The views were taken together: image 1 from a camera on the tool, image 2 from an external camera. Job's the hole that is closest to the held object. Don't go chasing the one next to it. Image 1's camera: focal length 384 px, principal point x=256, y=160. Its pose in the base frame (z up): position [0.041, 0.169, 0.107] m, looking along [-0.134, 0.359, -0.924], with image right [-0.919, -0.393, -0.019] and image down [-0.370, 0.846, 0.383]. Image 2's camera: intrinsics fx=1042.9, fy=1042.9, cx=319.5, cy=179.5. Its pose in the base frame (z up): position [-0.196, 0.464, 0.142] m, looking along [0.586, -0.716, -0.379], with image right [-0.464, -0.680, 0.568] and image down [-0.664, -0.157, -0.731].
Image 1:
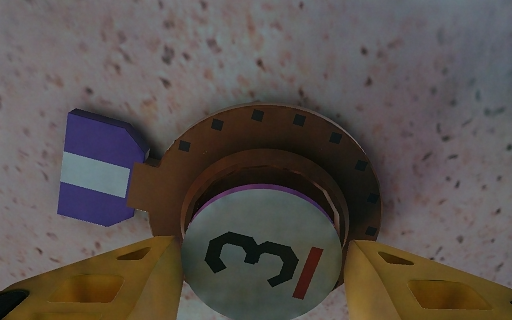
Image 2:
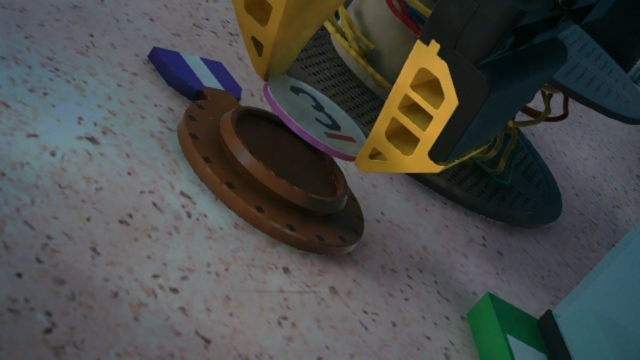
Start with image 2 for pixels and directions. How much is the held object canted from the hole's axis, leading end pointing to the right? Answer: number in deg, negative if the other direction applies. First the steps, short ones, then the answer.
Leading end at x=313, y=121
10 mm back along its center line: x=330, y=98
If it were straight, that would be at x=330, y=98
The difference has a component of 0.1 px to the right
At about 3.09 px/mm, that's 0.1 / 3.09 = 0.0 mm
Its tail end leans asin(0.0 / 10) = 0° that way
Final answer: 0
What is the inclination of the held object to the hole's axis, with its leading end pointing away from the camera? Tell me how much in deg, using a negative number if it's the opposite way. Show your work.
If it were straight, the held object would be seen about 70° from end-on
It's seen about 71° from end-on
Its tail end leans 71 - 70 = 1° further from the camera, so its leading end points nearer to the camera
Final answer: -1
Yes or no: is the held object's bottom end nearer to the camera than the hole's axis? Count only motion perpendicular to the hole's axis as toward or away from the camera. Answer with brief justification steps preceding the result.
Image 2: leading end at x=313, y=121, hole at x=290, y=152
Image 1: leading end at x=261, y=253, hole at x=264, y=233
Let g be the gap along the axis, d the offset away from image 2's camera, and s the offset to the right in image 2
s ≈ -0.1 mm
In image 2 it looks 12.5 mm out along the axis: 0.93 g + 0.38 d = 12.5
In image 1 it looks 5.1 mm out along the axis: 0.55 g - 0.79 d - 0.26 s = 5.1
Solving: g = 12.5 mm, d = 2.3 mm
Final answer: No
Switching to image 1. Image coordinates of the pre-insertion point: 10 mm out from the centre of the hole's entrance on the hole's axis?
x=264, y=254
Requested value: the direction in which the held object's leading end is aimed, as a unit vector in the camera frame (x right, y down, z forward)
[0.02, -0.37, 0.93]
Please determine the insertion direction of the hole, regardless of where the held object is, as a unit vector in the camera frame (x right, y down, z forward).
[0.02, -0.38, 0.92]
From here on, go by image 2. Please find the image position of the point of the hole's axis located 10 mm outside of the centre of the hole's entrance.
x=307, y=129
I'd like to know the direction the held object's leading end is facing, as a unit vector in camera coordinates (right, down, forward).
[-0.57, 0.73, 0.36]
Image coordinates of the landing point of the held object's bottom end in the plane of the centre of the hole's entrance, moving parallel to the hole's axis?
x=291, y=150
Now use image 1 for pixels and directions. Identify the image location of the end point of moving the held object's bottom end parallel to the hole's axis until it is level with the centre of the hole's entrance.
x=261, y=227
